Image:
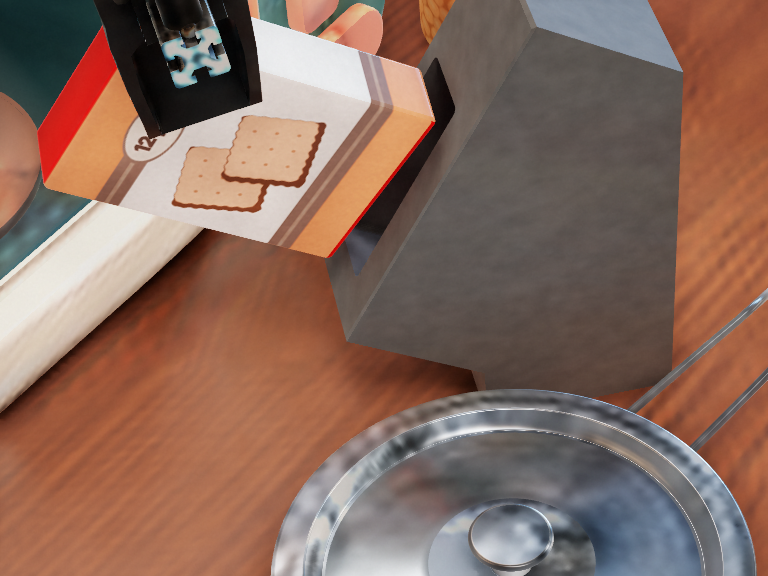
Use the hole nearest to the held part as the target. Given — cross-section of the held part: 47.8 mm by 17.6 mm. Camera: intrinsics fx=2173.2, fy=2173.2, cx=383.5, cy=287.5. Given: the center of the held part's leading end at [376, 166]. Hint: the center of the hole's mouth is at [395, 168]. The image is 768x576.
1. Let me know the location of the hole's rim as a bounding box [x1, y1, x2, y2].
[339, 54, 456, 278]
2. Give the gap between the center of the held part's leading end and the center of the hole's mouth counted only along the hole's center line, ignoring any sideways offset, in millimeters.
5 mm
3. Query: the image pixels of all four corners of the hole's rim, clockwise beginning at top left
[436, 54], [456, 110], [356, 278], [339, 221]
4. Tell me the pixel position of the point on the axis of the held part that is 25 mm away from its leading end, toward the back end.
[281, 139]
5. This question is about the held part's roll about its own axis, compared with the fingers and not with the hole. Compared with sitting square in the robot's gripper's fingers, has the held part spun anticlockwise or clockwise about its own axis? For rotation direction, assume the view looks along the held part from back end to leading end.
clockwise
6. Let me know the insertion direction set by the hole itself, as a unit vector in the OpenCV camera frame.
[0.88, 0.21, 0.43]
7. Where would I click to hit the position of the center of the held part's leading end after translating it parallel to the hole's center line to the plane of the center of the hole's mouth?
[395, 171]
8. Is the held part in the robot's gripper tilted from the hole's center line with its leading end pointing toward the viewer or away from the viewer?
away
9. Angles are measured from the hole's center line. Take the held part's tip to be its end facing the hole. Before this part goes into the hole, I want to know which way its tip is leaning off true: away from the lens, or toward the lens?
Away from the lens
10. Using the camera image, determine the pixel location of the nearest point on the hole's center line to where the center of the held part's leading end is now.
[377, 163]
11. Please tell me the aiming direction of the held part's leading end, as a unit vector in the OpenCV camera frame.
[0.84, 0.21, 0.50]
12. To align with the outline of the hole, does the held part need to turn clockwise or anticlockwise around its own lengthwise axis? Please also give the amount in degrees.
anticlockwise, 7°
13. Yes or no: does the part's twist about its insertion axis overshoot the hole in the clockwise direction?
Yes
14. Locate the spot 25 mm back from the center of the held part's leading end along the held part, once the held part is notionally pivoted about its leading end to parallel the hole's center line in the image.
[277, 139]
